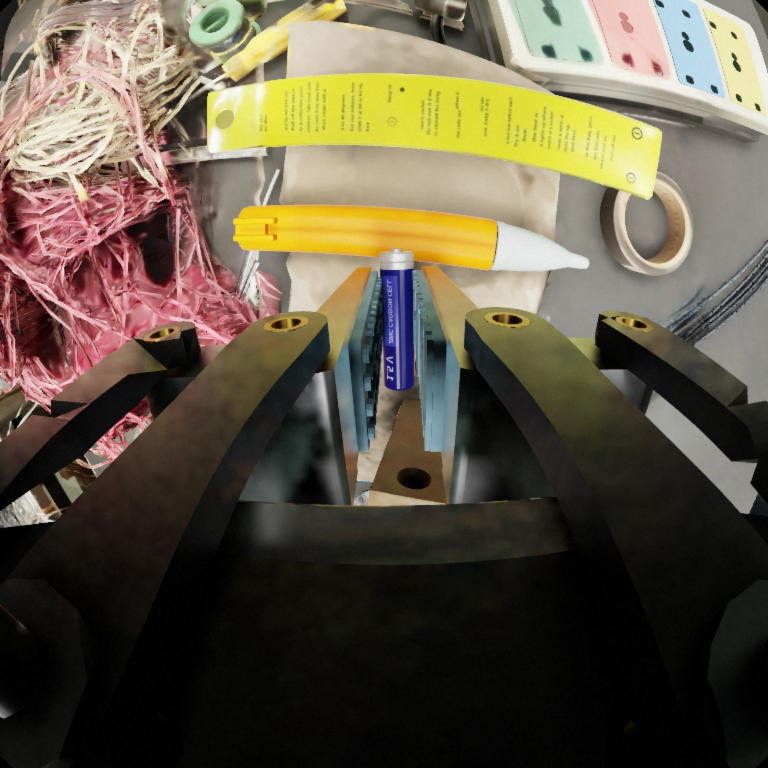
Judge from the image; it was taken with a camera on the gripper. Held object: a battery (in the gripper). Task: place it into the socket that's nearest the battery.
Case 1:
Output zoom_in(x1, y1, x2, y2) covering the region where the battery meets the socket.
zoom_in(230, 260, 530, 560)
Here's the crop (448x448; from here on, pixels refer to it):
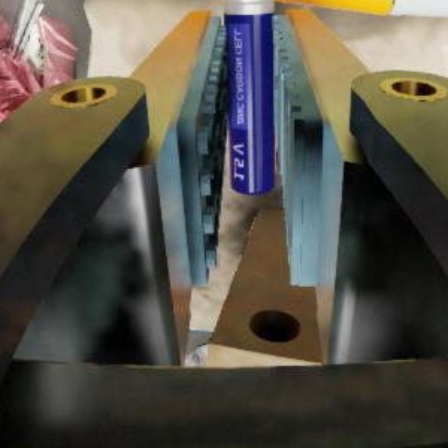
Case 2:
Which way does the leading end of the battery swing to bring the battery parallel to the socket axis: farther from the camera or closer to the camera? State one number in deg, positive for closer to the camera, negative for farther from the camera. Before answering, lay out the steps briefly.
If it were straight, the battery would be seen about 67° from end-on
It's seen about 66° from end-on
Its rear end leans 67 - 66 = 1° closer to the camera, so its leading end points farther from the camera
So: 1
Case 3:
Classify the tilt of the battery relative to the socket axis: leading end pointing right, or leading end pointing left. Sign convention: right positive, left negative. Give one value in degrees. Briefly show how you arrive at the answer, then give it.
Leading end at (253, 186)
30 mm back along its center line: (250, 52)
If it were straight, that would be at (268, 53)
The difference has a component of 17.7 px left
At about 4.86 px/mm, that's 17.7 / 4.86 = 3.6 mm
Its rear end leans asin(3.6 / 30) = 7° that way, so its leading end points right
So: 7
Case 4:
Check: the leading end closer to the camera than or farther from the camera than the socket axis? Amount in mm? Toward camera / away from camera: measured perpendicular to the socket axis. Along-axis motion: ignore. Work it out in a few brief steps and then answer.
Leading end at (253, 186), socket at (275, 325)
Gap along the axis ≈ 32.2 mm
Pushed straight in, it lands at (239, 304)
Its miss has a component of 16.9 px farther from the camera
Scale that way ≈ 2.41 px/mm
Offset = 16.9 / 2.41 = 7.0 mm
So: 7.0 mm farther
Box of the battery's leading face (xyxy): [230, 177, 276, 196]
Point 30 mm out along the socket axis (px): (292, 214)
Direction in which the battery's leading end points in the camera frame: [0.04, 0.92, 0.40]
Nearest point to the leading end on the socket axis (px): (294, 205)
